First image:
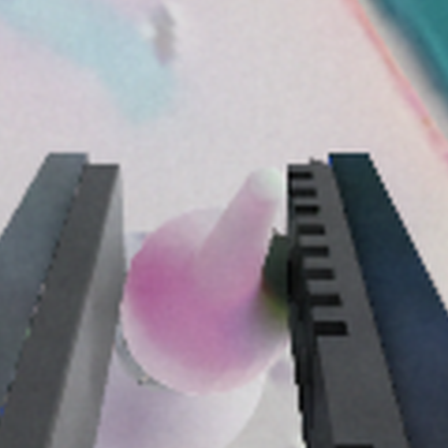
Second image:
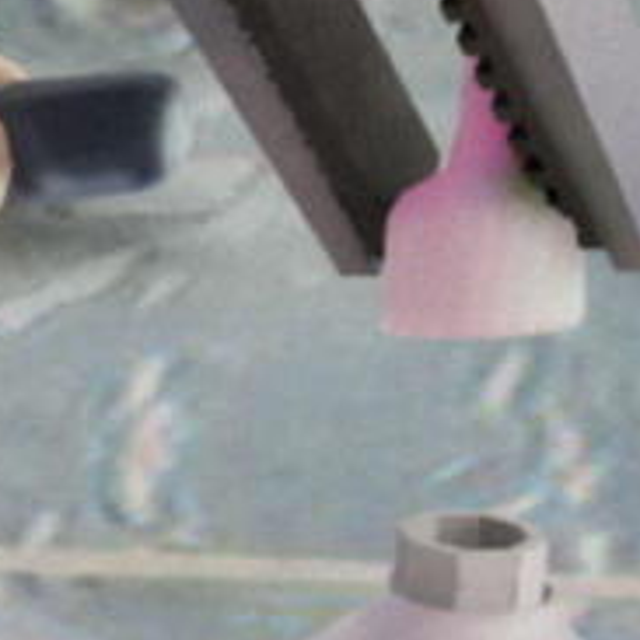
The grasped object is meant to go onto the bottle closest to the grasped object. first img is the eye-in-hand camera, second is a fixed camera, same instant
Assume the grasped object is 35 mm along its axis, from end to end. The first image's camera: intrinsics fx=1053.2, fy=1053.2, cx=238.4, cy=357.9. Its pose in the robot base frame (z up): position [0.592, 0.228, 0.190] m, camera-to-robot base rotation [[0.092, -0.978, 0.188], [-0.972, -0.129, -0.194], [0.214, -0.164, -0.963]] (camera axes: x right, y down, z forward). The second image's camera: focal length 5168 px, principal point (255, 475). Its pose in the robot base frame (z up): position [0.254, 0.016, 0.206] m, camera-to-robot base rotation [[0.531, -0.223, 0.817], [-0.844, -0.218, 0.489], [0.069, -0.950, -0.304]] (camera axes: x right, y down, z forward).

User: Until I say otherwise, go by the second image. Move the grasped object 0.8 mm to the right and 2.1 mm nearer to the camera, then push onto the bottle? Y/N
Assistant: No. That move goes the wrong way. Tilt the grasped object's top 2° to the right and 5° nearer to the camera, pivoting on its bottom. Shift the grasped object 0.8 mm to the right and 2.1 mm further from the camera. Then slide it straight on.

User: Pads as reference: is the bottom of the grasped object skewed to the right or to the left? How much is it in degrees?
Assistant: 7° left
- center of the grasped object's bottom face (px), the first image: (202, 315)
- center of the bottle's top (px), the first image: (174, 328)
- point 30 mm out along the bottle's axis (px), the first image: (226, 263)
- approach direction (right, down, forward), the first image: [-0.21, 0.16, 0.96]
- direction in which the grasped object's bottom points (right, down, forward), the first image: [-0.14, 0.22, 0.96]
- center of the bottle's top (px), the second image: (472, 532)
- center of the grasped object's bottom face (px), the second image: (479, 331)
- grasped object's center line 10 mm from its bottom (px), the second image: (484, 212)
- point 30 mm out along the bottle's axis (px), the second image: (501, 186)
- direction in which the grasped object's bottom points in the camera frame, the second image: [-0.03, 0.97, 0.22]
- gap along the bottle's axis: 18.1 mm
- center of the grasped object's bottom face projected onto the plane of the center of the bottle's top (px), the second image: (461, 539)
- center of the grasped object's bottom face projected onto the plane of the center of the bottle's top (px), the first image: (174, 347)
